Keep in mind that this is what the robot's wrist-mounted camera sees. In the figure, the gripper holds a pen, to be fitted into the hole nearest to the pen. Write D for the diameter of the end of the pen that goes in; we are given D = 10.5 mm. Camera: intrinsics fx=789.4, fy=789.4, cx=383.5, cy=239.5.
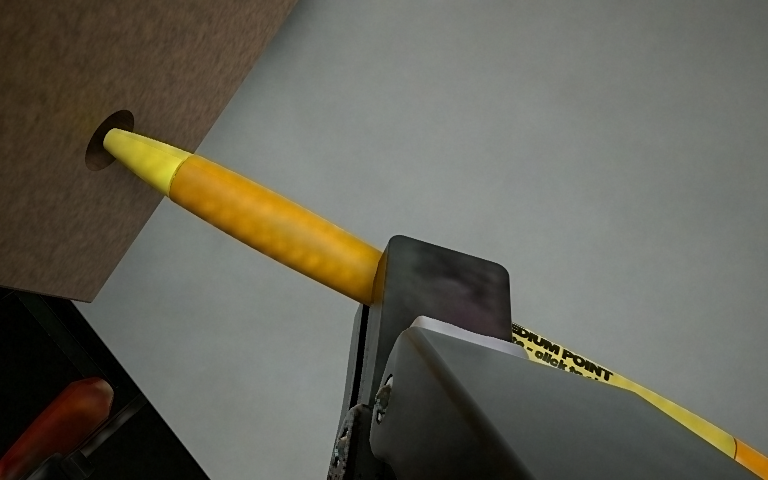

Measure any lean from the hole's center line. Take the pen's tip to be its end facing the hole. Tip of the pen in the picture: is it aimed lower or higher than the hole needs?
lower
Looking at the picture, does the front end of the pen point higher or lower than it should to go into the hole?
lower
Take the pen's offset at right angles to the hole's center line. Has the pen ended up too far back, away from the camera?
No
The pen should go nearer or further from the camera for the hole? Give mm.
Further, 1.7 mm.
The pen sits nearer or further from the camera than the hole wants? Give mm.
Nearer, 1.7 mm.
